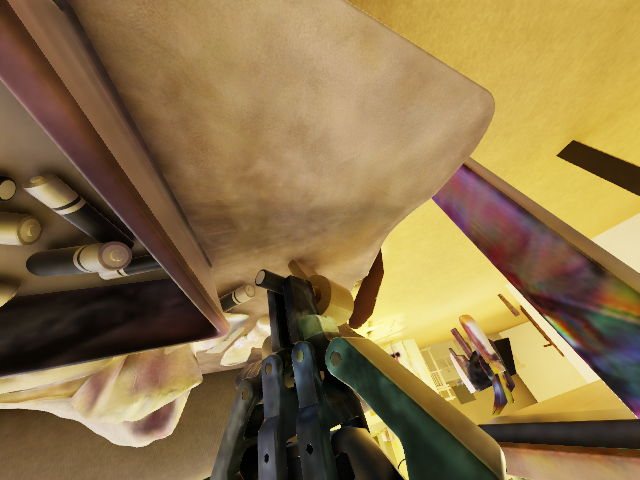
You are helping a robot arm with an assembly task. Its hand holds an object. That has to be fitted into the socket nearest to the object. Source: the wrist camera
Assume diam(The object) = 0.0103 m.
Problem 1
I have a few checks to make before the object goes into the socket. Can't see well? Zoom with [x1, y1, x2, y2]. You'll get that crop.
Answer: [260, 250, 360, 350]
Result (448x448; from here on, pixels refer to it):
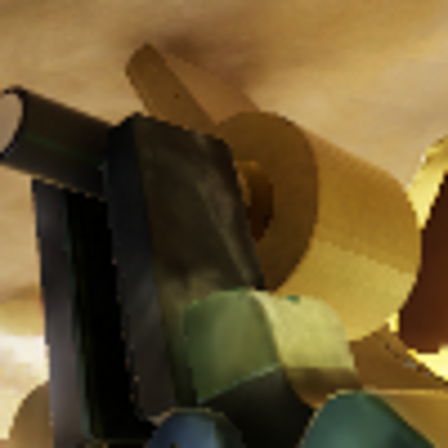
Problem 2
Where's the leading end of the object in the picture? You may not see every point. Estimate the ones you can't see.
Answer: (230, 205)
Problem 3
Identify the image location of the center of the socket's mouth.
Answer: (237, 206)
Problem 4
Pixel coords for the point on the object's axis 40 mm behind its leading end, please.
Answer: (28, 132)
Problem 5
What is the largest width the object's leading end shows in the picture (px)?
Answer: 67 px
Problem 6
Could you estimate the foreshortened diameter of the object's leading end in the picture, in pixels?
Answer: 46 px
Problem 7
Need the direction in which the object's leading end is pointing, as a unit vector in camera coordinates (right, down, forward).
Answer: [0.63, 0.42, 0.66]
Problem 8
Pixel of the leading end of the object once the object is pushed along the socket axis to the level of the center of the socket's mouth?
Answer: (235, 208)
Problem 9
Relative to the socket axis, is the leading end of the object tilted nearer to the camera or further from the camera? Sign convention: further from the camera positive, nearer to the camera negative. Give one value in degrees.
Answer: -3
